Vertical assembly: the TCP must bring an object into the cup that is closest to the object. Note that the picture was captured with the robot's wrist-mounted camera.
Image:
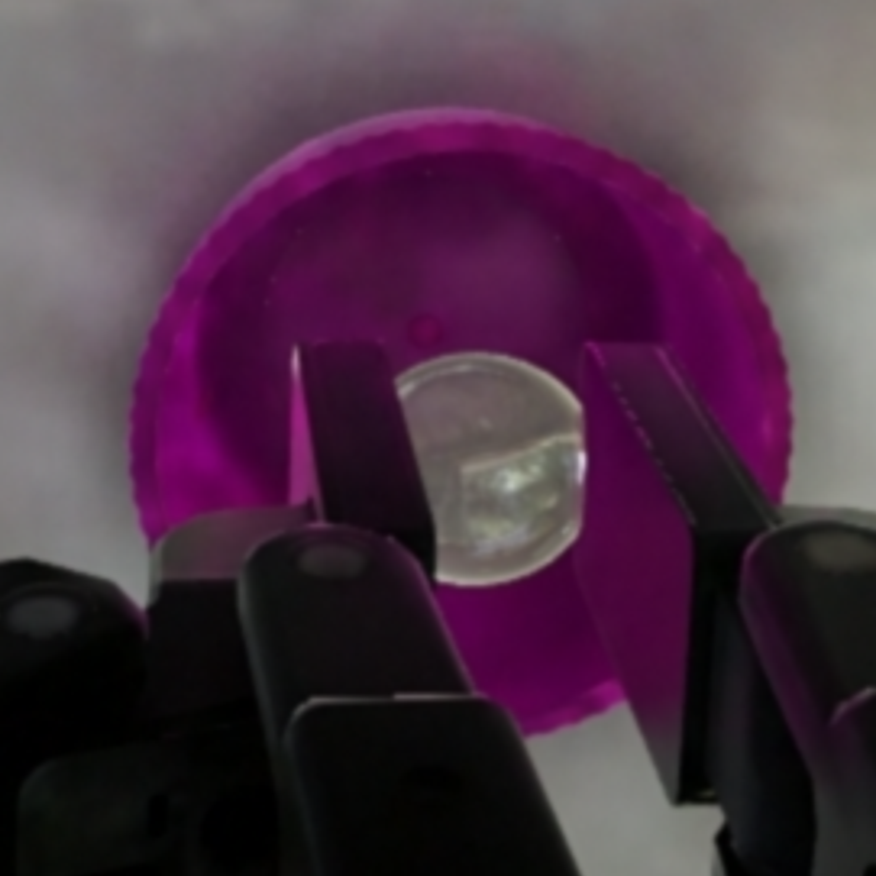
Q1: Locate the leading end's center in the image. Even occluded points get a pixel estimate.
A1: (469, 457)
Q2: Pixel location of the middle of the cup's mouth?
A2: (462, 449)
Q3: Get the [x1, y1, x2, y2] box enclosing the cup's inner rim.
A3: [155, 152, 768, 726]
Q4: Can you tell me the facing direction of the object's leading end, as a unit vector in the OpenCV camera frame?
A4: [-0.04, -0.28, 0.96]
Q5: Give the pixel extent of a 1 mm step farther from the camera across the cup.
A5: 10.5
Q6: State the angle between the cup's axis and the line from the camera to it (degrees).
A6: 23
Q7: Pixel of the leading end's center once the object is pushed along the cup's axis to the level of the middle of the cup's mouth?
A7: (465, 444)
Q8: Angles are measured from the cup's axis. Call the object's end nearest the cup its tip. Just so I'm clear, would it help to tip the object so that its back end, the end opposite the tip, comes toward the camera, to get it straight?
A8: Yes
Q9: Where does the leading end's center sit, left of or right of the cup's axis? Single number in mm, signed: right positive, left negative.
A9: 0
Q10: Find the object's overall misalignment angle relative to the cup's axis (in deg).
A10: 3
